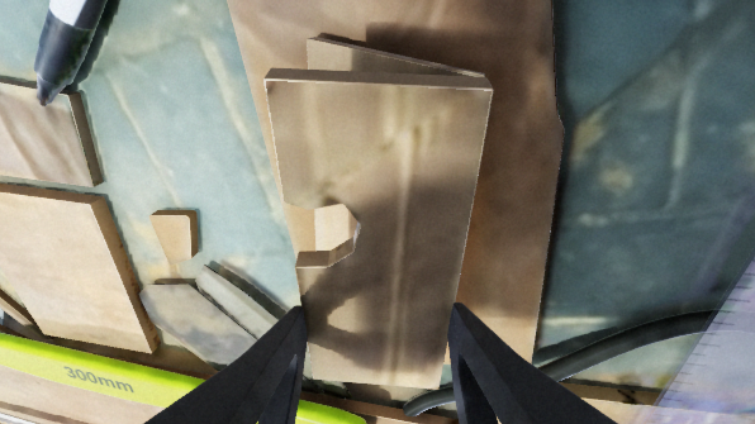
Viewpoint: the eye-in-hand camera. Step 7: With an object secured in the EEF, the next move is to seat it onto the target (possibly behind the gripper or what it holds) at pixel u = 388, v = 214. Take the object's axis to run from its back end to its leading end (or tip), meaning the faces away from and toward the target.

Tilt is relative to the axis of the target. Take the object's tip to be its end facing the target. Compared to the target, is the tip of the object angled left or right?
Left.
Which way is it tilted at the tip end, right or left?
left
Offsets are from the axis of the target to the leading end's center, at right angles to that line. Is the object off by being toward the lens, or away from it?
Away from the lens, 5.5 mm.
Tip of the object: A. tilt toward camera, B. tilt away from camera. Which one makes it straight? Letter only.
B
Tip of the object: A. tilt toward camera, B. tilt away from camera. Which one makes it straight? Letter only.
B
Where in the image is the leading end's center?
(377, 263)
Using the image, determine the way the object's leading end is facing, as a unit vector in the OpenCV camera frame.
[0.03, -0.58, 0.81]
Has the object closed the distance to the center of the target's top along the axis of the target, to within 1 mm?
no
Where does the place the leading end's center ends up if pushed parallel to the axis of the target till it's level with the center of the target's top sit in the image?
(388, 229)
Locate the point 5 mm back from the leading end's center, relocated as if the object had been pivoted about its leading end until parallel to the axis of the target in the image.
(374, 274)
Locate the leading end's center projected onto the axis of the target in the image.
(377, 247)
